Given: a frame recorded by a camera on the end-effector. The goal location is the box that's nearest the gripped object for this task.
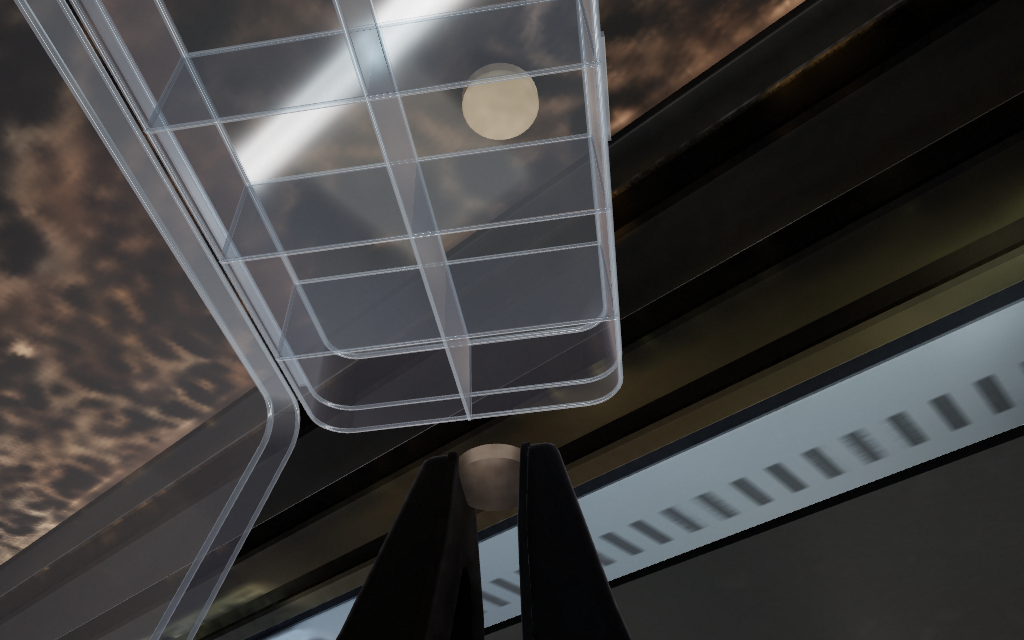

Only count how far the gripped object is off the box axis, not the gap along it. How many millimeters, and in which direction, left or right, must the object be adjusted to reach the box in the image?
5 mm, right

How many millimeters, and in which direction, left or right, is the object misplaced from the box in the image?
5 mm, left

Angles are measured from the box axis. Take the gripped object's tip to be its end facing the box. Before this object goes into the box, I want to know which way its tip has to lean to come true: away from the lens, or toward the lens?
Toward the lens

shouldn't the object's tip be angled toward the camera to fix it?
yes

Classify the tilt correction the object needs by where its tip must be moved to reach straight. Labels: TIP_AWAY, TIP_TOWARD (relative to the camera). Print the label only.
TIP_TOWARD

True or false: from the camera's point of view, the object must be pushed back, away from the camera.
False

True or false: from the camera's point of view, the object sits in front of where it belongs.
False

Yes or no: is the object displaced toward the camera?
No
